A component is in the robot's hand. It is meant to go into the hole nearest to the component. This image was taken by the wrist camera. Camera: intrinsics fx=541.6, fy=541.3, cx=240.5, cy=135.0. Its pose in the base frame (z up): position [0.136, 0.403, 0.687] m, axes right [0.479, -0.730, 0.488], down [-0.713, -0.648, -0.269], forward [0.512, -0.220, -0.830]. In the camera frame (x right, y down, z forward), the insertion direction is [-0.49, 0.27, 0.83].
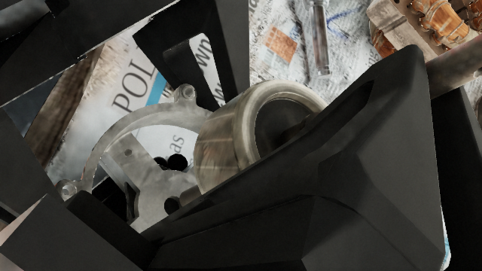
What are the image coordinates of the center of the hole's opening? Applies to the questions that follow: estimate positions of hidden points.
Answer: (173, 206)
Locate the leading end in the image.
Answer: (188, 200)
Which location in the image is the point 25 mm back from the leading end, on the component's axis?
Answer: (222, 182)
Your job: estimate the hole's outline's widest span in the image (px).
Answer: 21
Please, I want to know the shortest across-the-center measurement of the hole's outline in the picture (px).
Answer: 19
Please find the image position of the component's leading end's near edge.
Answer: (180, 203)
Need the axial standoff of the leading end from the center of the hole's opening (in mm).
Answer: 6.5
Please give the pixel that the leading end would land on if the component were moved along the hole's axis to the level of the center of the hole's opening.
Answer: (181, 202)
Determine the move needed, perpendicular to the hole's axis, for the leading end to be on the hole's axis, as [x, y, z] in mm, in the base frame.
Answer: [-3.2, 1.8, 0.0]
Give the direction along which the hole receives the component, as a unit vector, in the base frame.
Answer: [0.00, 0.00, -1.00]
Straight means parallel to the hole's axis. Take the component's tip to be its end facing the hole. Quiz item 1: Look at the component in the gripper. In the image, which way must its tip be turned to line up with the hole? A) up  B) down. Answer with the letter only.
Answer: A
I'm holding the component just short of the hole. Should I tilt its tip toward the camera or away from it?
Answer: Away from the camera.
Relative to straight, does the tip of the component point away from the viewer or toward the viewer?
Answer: toward
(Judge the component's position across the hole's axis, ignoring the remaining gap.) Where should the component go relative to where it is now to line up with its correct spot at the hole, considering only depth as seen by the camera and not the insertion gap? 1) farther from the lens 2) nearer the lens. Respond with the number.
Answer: 2
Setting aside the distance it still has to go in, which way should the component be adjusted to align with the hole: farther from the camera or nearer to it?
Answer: Nearer
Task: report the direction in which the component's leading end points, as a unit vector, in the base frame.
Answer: [-0.13, 0.03, -0.99]
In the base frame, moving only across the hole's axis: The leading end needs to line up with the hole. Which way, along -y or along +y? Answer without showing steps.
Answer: +y
